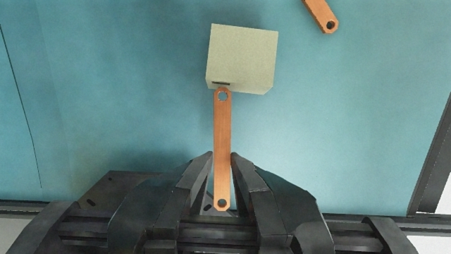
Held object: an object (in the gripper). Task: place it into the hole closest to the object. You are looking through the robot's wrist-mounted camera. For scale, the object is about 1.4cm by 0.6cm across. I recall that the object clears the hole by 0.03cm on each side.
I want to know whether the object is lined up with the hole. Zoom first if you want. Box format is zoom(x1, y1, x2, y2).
zoom(160, 50, 260, 150)
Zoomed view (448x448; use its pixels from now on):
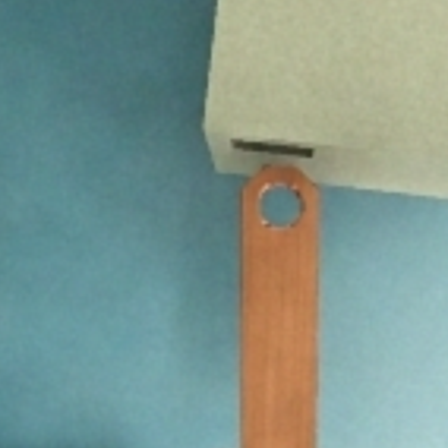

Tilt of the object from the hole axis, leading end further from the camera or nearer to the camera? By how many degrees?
Nearer, 8 deg

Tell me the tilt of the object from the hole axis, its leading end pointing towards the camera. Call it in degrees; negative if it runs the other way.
8

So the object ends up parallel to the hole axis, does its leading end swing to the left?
No

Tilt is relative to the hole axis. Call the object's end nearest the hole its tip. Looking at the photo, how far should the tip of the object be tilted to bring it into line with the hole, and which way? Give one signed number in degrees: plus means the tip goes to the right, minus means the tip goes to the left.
6°

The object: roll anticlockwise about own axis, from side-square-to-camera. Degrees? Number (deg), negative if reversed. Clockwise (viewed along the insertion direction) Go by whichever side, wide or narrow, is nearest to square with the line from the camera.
-1

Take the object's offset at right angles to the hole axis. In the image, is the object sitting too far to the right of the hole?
Yes

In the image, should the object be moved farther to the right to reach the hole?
No

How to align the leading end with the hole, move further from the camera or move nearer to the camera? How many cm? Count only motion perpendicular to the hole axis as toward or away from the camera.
Nearer, 0.28 cm

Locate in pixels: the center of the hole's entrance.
[272, 148]

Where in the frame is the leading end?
[280, 167]

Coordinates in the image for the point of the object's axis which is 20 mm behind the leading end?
[279, 278]

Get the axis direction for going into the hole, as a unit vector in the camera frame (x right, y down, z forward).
[0.11, -0.99, 0.03]

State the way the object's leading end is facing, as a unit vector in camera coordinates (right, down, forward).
[0.01, -0.99, -0.12]

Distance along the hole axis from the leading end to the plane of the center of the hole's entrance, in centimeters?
0.24 cm

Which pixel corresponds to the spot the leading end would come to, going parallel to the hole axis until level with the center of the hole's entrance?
[281, 153]

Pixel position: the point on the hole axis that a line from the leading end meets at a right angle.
[270, 162]

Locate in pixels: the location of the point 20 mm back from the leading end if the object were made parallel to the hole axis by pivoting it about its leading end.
[267, 277]
